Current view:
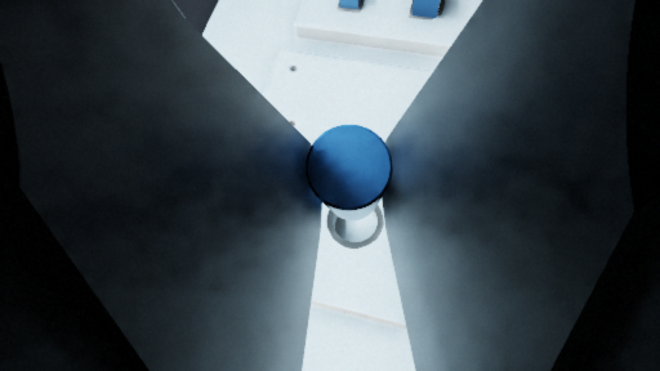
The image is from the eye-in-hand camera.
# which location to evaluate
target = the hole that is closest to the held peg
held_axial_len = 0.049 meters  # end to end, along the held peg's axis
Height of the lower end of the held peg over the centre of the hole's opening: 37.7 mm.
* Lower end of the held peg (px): [352, 194]
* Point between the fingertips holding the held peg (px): [346, 170]
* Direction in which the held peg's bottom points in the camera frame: [0.07, 0.12, 0.99]
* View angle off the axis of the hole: 19°
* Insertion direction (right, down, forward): [0.09, 0.40, 0.91]
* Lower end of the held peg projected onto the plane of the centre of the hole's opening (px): [356, 232]
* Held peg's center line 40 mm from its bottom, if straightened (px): [344, 120]

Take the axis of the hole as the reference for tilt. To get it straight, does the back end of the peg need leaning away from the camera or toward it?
Away from the camera

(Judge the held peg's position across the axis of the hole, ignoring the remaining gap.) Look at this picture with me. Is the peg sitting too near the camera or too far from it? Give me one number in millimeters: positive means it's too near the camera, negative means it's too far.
+4.6 mm

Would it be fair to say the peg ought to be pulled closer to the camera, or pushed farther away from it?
pushed
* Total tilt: 17°
